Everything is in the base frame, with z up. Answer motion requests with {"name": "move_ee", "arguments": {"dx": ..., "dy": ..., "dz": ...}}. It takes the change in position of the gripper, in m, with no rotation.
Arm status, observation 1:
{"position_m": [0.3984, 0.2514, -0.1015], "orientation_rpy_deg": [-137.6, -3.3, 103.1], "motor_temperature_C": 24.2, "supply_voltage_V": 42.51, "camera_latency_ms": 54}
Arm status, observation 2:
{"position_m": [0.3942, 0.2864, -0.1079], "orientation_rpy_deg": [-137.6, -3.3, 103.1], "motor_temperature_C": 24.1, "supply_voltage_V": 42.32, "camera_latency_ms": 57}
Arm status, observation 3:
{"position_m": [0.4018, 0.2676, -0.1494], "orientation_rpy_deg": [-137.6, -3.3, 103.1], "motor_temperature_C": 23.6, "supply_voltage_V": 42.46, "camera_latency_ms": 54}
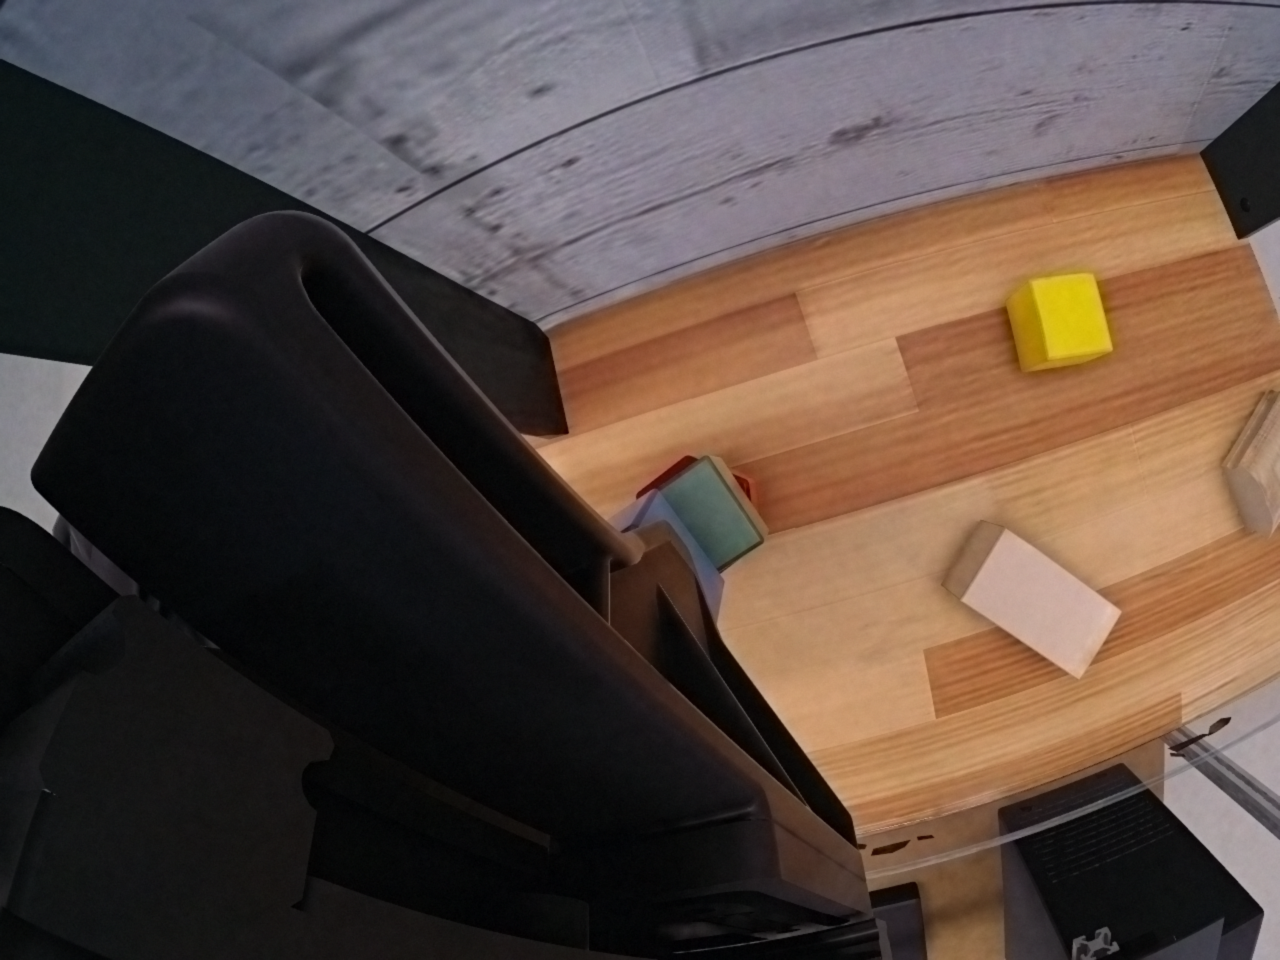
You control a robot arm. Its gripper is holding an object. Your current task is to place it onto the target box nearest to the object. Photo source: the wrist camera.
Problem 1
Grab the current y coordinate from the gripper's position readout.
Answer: 0.2676 m

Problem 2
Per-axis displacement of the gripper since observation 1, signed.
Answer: [0.0034, 0.0162, -0.0479]

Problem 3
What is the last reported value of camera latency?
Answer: 54 ms

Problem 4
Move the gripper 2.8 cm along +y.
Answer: {"name": "move_ee", "arguments": {"dx": 0.0000, "dy": 0.0280, "dz": 0.0000}}
